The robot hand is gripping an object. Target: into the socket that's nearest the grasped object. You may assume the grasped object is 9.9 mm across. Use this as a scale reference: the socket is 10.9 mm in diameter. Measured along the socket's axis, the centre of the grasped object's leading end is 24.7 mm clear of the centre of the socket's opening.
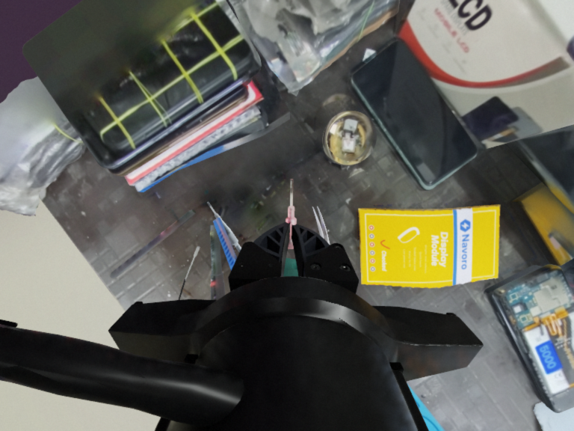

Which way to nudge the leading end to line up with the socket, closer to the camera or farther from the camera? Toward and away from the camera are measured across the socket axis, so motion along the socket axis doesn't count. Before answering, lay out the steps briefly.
Leading end at (290, 246), socket at (296, 266)
Gap along the axis ≈ 24.7 mm
Pushed straight in, it lands at (290, 268)
Its miss has a component of 2.0 px closer to the camera
Scale that way ≈ 0.58 px/mm
Offset = 2.0 / 0.58 = 3.4 mm
Answer: Farther
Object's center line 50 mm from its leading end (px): (291, 196)
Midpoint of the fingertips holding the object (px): (290, 226)
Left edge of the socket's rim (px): (291, 266)
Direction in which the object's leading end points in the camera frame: [-0.01, 0.94, 0.33]
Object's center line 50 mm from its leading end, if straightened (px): (290, 196)
